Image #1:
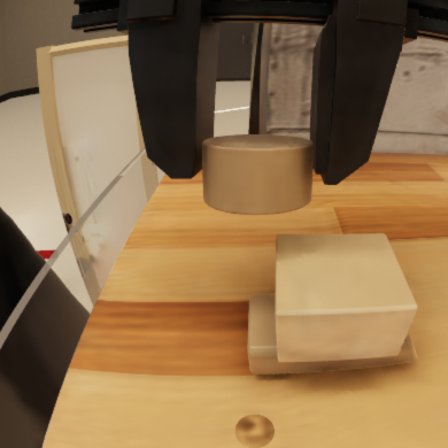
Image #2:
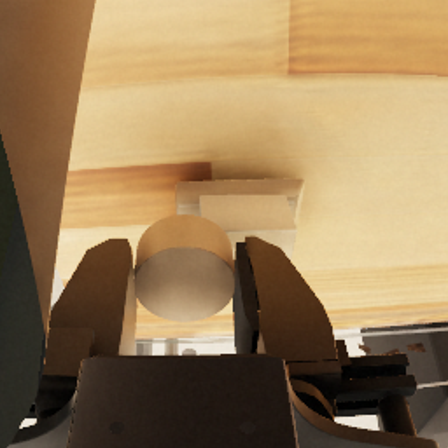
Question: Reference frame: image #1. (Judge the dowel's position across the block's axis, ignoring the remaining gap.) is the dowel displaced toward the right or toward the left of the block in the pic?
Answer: toward the left

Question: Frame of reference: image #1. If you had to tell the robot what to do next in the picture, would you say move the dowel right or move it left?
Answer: I'd say move it right.

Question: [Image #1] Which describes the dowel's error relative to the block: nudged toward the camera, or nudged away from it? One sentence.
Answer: It's nudged away from the camera.

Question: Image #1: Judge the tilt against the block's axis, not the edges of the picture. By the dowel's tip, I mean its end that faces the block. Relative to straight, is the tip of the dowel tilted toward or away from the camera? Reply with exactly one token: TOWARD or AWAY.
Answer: TOWARD

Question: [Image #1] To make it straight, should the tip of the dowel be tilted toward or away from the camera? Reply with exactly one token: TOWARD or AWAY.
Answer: AWAY

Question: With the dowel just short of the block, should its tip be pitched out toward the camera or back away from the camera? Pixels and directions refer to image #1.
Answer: Back away from the camera
